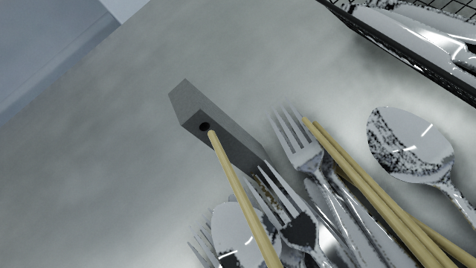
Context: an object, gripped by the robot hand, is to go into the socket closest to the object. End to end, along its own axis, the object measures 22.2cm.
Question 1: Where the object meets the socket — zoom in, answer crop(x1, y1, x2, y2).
crop(170, 80, 270, 180)
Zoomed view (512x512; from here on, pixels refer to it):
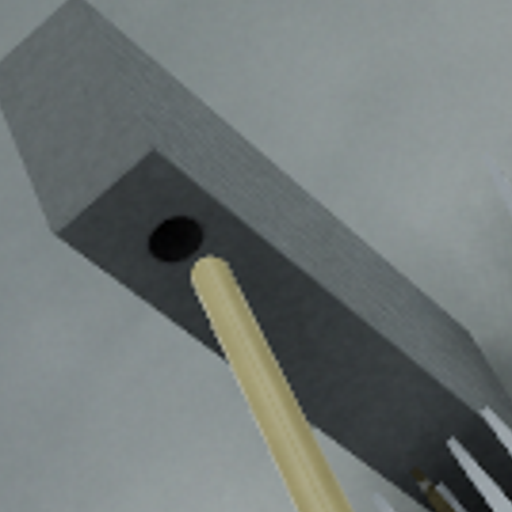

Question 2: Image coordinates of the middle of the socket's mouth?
(176, 239)

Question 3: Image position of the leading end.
(205, 265)

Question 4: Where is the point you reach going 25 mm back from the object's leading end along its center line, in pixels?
(290, 440)

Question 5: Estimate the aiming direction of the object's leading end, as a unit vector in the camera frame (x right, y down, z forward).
[-0.37, -0.68, 0.64]

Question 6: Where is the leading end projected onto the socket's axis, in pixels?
(208, 308)

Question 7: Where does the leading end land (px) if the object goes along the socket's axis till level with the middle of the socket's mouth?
(172, 197)

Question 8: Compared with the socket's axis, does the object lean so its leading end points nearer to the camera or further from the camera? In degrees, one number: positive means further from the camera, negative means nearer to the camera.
-6

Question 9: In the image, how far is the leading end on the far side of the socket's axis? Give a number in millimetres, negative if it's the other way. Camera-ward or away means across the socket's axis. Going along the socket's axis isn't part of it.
-5.6

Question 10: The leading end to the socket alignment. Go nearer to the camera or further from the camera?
Further
